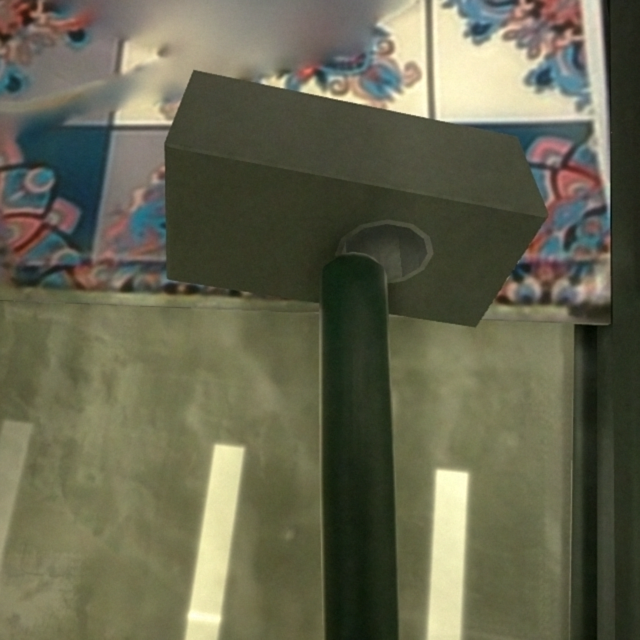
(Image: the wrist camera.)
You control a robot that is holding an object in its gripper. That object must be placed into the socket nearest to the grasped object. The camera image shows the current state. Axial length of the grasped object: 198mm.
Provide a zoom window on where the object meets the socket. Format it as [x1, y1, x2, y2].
[140, 150, 440, 450]
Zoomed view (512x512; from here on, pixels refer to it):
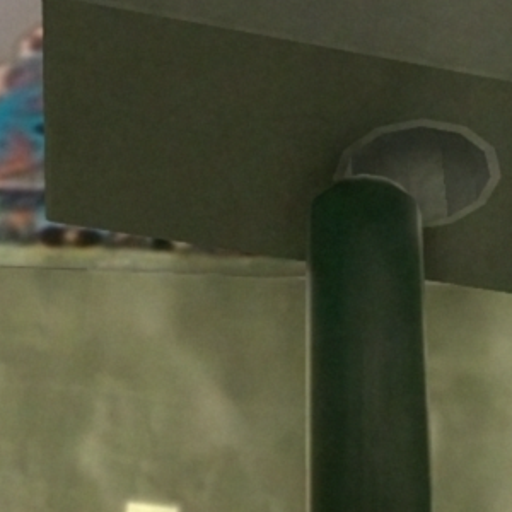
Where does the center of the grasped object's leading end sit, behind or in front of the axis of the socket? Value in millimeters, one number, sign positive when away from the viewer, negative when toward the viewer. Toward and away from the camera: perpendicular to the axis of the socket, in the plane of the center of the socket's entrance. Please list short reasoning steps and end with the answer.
Leading end at (362, 191), socket at (416, 177)
Gap along the axis ≈ 1.9 mm
Pushed straight in, it lands at (362, 180)
Its miss has a component of 0.0 px away from the viewer
Scale that way ≈ 6.17 px/mm
Offset = 0.0 / 6.17 = 0.0 mm
So: 0.0
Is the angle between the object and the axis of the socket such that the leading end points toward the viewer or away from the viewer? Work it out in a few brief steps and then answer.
Leading end at (362, 191)
30 mm back along its center line: (367, 419)
If it were straight, that would be at (367, 397)
The difference has a component of 24.5 px away from the viewer
At about 5.61 px/mm, that's 24.5 / 5.61 = 4.4 mm
Its back end leans asin(4.4 / 30) = 8° that way, so its leading end points toward the viewer
So: toward
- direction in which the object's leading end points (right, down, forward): [0.02, -0.84, 0.54]
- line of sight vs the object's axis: 51 degrees
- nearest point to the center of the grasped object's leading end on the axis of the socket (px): (417, 188)
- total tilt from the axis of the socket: 8 degrees
